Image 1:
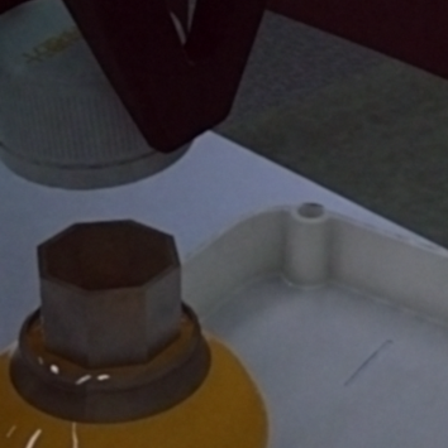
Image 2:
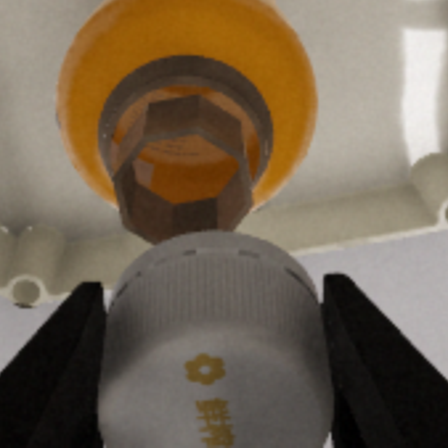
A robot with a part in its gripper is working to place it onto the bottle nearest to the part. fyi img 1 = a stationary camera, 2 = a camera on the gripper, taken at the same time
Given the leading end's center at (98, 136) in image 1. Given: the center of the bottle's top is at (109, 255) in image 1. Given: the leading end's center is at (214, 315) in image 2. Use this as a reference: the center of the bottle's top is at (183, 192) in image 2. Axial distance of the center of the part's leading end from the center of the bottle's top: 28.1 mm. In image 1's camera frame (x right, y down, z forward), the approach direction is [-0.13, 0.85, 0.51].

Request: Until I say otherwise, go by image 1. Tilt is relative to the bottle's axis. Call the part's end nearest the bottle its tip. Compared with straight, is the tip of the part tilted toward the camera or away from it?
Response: The tip is tilted 4° away from the camera.
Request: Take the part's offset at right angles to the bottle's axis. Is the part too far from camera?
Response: No
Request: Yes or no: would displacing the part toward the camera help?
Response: No
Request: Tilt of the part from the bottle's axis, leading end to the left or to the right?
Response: right
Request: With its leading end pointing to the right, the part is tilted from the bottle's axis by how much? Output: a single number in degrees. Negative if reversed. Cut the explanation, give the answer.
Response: 5
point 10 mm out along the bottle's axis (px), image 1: (107, 207)
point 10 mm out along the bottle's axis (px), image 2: (182, 220)
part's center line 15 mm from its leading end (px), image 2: (215, 399)
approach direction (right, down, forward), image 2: [-0.03, -0.28, 0.96]
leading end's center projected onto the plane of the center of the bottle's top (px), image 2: (212, 218)
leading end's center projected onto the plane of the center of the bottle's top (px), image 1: (104, 278)
